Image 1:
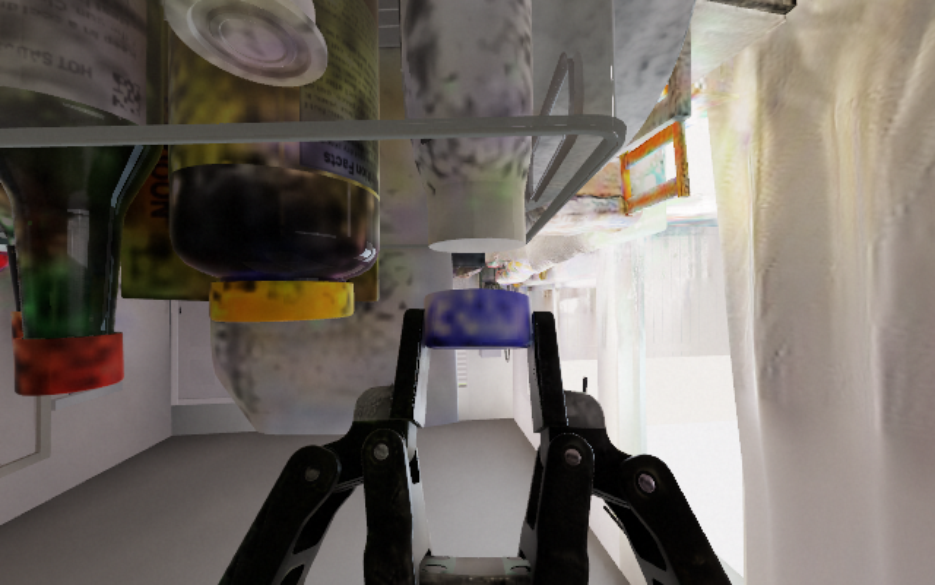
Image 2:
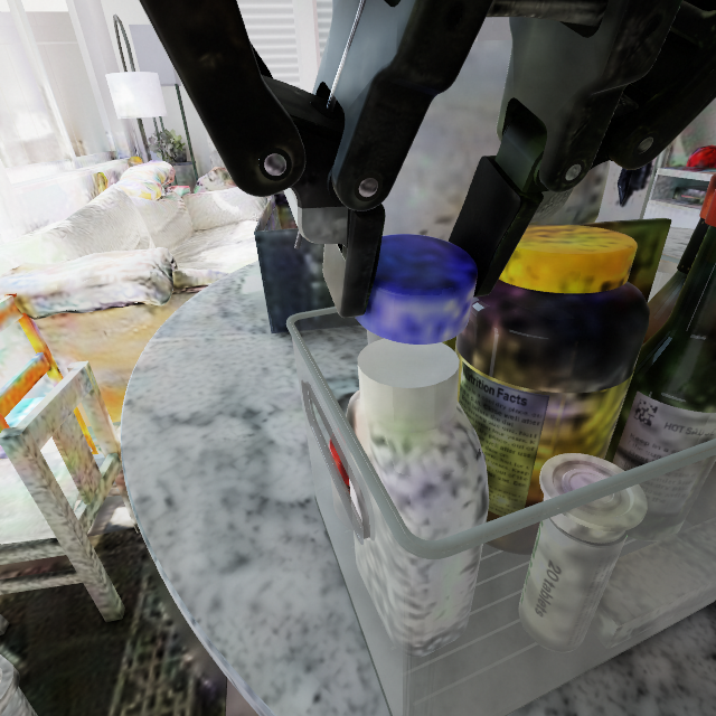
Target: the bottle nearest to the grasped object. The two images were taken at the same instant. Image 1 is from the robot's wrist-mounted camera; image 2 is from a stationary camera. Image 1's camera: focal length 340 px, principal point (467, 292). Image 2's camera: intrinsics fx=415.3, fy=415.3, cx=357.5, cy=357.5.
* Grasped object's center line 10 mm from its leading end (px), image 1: (477, 326)
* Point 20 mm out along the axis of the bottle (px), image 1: (477, 302)
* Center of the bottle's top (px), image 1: (476, 247)
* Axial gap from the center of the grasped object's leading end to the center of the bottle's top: 18.7 mm
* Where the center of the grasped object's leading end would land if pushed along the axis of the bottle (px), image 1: (476, 247)
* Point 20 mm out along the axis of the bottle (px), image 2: (409, 305)
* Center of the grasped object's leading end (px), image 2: (409, 308)

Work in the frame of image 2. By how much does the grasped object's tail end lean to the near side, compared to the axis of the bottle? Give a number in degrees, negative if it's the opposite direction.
9.1

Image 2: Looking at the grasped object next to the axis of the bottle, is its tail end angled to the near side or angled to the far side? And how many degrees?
9.1° to the near side
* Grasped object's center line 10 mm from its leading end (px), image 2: (412, 281)
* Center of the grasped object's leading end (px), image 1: (477, 298)
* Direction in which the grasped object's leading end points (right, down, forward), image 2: [-0.03, 0.77, 0.63]
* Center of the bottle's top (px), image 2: (408, 358)
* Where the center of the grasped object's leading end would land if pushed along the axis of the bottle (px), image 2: (408, 358)

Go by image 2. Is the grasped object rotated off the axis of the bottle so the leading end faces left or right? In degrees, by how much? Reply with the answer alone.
5.0° left

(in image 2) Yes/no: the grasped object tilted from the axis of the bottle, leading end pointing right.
No
